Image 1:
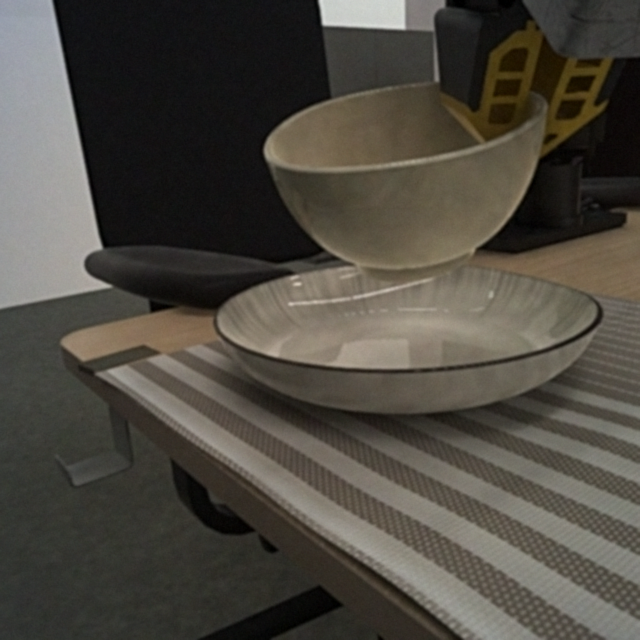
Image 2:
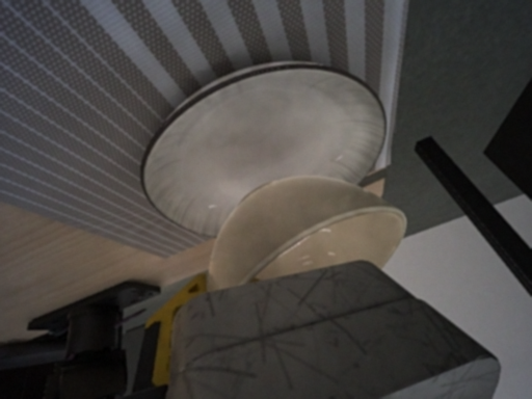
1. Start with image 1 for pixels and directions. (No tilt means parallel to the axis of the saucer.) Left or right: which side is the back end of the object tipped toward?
Left
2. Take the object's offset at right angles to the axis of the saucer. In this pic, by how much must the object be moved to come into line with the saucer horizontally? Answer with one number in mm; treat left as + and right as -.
+6.9 mm
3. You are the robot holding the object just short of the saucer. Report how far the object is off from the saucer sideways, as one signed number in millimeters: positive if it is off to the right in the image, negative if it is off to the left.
+6.9 mm
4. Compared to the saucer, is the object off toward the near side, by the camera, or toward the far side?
Toward the far side, 6.7 mm.
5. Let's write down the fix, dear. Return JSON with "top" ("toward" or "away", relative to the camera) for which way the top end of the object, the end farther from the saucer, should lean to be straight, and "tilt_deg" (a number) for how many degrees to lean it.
{"top": "away", "tilt_deg": 16}
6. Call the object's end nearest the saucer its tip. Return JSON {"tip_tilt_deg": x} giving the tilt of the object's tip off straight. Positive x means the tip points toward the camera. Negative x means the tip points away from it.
{"tip_tilt_deg": -16}
